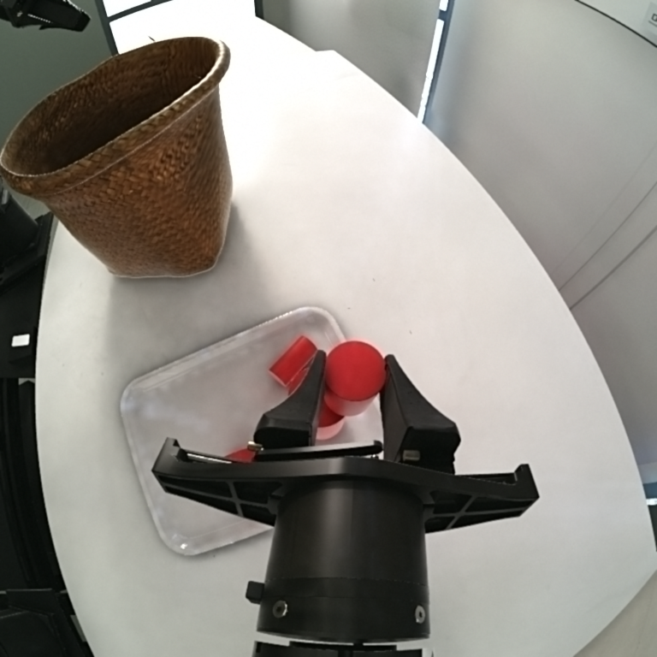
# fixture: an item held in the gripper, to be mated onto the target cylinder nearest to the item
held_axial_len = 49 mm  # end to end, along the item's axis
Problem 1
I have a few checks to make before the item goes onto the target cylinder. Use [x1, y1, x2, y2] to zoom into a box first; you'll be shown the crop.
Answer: [220, 310, 430, 520]
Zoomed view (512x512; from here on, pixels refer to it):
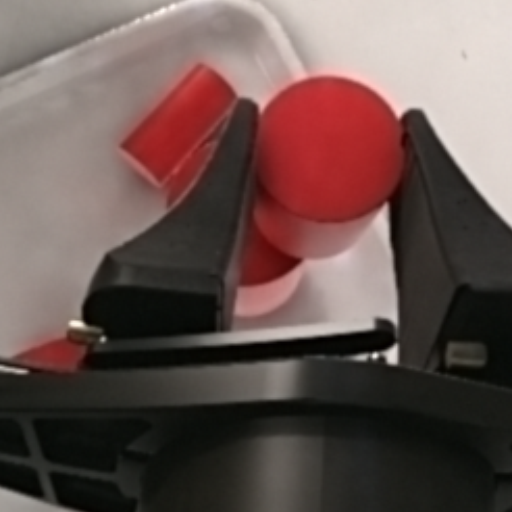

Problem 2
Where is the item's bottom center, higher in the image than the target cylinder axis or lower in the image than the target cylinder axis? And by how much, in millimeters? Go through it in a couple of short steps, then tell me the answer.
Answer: Bottom at (313, 199), target cylinder at (244, 209)
Gap along the axis ≈ 4.5 mm
Pushed straight on, it lands at (312, 202)
Its miss has a component of 6.3 px toward the top of the picture
Scale that way ≈ 3.38 px/mm
Offset = 6.3 / 3.38 = 1.9 mm
Answer: 1.9 mm higher

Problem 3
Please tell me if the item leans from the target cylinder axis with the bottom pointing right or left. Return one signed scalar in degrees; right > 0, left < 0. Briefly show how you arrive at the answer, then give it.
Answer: Bottom at (313, 199)
30 mm back along its center line: (322, 169)
If it were straight, that would be at (322, 169)
The difference has a component of 0.3 px left
At about 4.05 px/mm, that's 0.3 / 4.05 = 0.1 mm
Its rear end leans asin(0.1 / 30) = 0° that way
Answer: 0

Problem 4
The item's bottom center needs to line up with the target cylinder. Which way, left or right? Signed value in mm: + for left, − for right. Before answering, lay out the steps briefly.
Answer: Bottom at (313, 199), target cylinder at (244, 209)
Gap along the axis ≈ 4.5 mm
Pushed straight on, it lands at (312, 202)
Its miss has a component of 68.3 px right
Scale that way ≈ 3.49 px/mm
Offset = 68.3 / 3.49 = 19.6 mm
Answer: +19.6
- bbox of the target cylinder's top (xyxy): [165, 134, 322, 286]
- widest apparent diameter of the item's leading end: 124 px
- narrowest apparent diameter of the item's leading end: 119 px
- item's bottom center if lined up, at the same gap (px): (243, 205)
